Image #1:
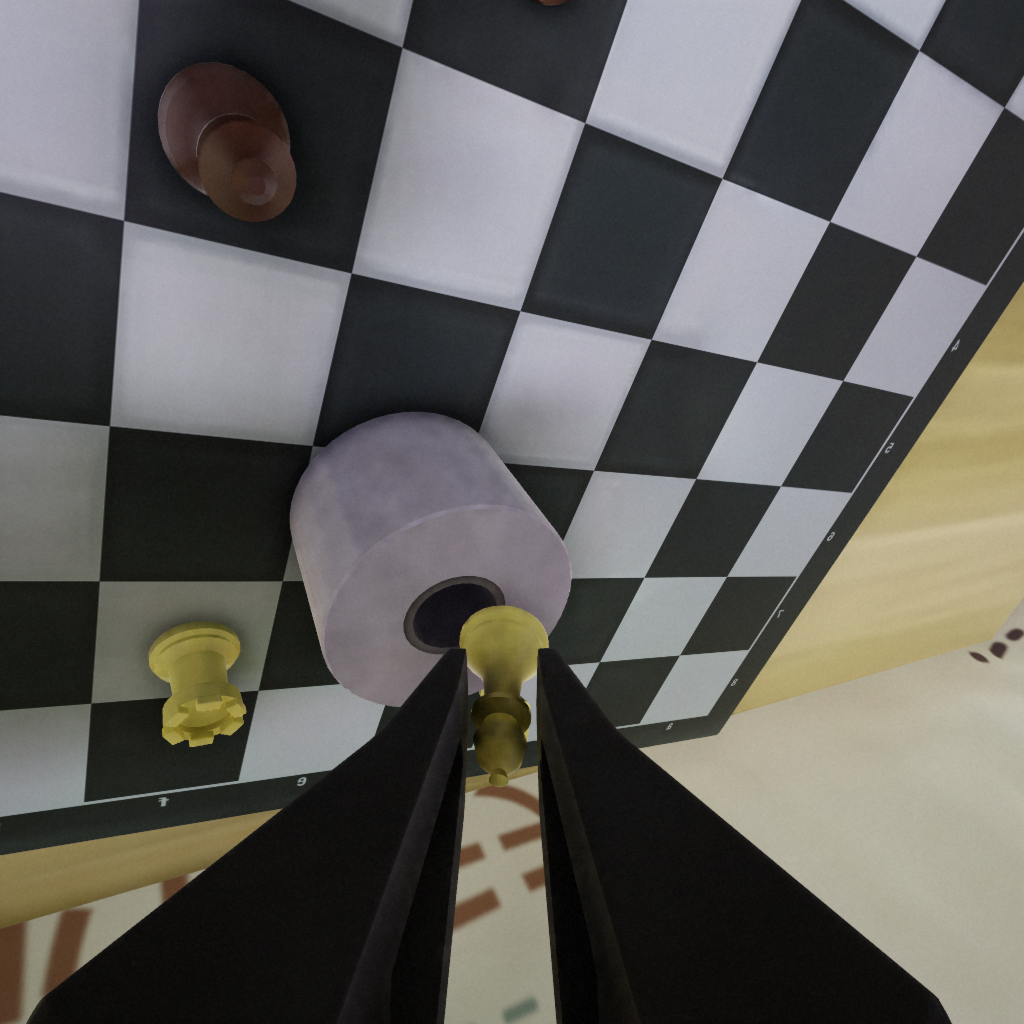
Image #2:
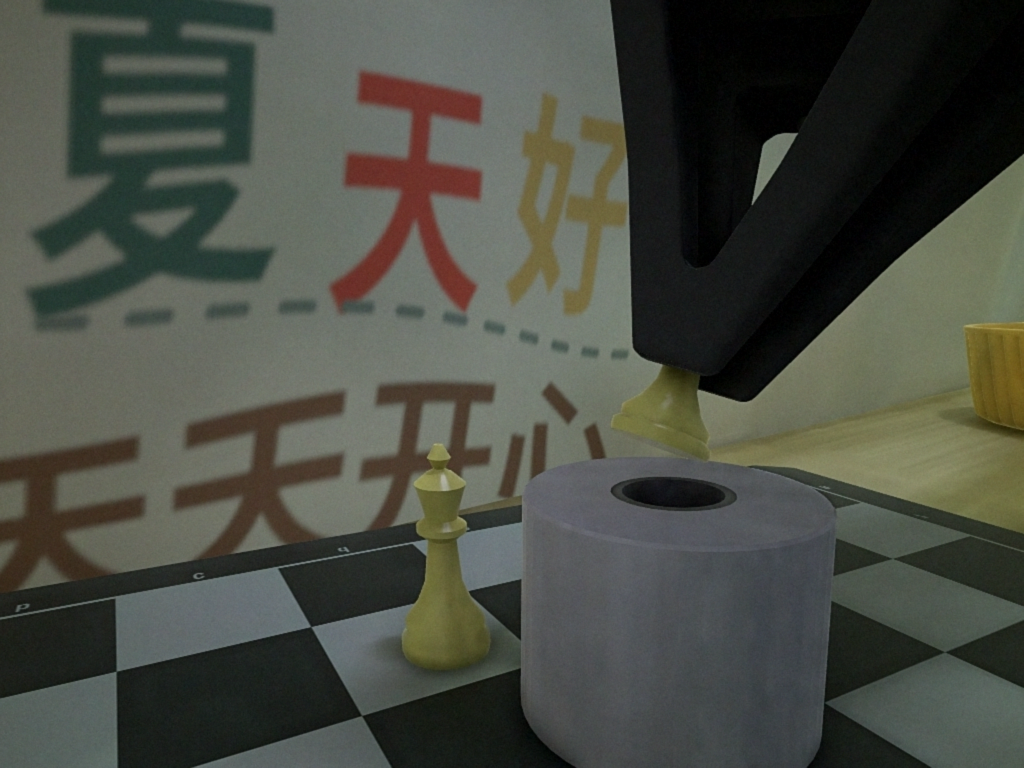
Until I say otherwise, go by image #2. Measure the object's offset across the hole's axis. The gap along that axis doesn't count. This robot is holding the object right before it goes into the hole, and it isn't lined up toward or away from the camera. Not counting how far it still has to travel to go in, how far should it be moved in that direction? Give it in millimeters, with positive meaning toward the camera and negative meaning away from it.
-5.7 mm
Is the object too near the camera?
Yes
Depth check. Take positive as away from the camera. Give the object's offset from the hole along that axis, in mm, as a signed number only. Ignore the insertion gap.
-5.7
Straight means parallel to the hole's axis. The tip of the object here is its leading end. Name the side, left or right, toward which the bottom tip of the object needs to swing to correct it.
right
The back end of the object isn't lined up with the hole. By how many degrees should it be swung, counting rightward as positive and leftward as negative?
-16.9°
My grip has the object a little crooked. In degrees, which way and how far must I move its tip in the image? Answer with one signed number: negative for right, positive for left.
-16.9°
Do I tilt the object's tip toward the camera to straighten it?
No.
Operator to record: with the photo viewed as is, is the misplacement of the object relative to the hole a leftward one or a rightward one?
Leftward
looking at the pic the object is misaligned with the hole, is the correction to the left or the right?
to the right
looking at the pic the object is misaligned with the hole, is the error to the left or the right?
to the left
